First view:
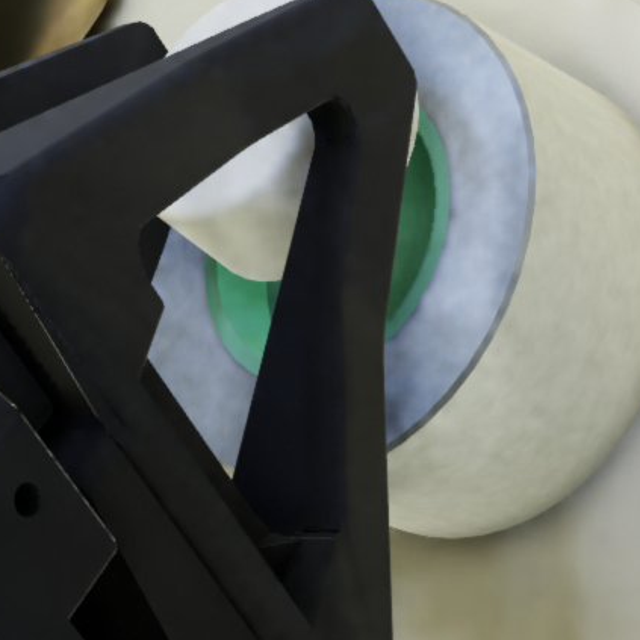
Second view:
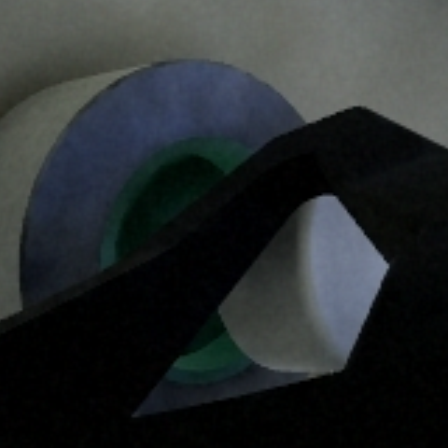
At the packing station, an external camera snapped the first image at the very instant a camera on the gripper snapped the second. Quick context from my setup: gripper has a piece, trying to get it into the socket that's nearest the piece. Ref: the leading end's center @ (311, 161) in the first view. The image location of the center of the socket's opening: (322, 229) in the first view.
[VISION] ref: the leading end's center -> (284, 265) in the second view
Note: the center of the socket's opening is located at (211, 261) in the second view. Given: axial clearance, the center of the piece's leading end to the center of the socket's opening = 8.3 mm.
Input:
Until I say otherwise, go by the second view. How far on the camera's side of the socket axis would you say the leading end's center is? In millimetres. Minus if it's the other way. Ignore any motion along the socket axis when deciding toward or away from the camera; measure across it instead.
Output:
-7
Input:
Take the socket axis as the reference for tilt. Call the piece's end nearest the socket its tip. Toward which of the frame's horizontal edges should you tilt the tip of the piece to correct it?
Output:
Toward the top edge
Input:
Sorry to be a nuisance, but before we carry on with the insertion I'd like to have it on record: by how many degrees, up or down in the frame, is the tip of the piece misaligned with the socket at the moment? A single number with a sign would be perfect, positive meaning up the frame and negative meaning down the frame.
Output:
-9°
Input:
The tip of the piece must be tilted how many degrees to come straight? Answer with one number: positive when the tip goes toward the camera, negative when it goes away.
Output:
-6°
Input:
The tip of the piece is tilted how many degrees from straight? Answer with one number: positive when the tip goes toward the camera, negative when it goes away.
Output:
+6°
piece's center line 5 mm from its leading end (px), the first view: (283, 139)
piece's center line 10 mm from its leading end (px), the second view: (341, 260)
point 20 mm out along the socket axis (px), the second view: (309, 275)
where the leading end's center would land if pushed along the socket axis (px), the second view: (246, 260)
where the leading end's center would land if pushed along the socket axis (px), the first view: (357, 183)
